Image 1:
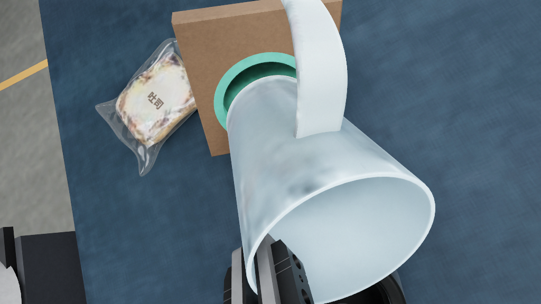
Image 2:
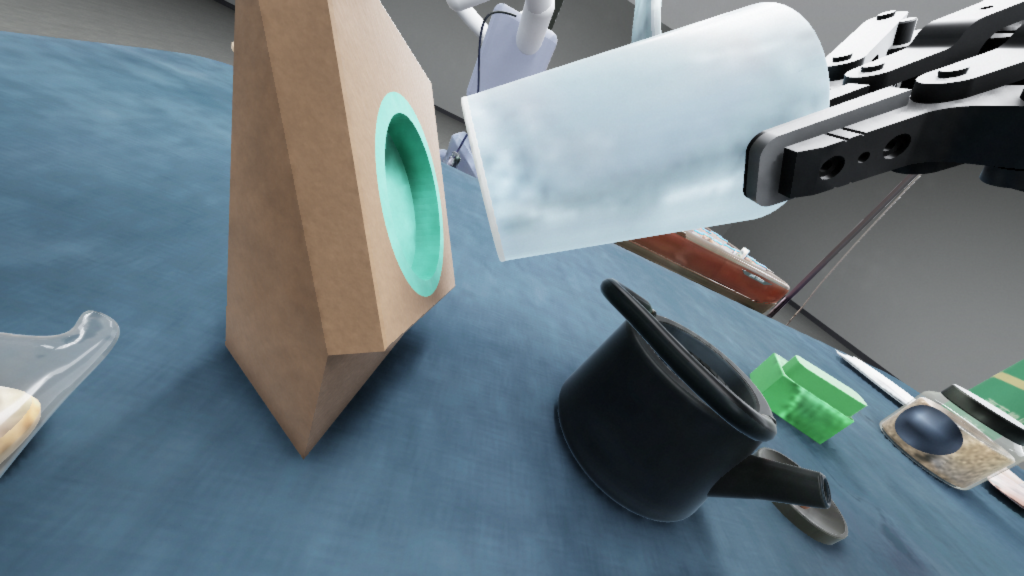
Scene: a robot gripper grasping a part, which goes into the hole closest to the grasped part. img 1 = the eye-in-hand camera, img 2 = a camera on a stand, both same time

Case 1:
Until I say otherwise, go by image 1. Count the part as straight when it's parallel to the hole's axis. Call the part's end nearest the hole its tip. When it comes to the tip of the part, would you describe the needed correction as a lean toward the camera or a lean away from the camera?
Toward

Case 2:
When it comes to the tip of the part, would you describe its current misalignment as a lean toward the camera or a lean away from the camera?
Away

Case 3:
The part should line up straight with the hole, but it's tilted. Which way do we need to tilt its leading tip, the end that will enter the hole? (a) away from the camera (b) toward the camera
b

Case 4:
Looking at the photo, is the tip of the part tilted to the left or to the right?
To the left.

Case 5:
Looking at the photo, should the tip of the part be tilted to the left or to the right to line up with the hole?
To the right.

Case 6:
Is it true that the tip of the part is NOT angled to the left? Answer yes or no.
no

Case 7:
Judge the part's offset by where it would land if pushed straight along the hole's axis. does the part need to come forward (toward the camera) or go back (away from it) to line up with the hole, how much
back, 3.9 mm
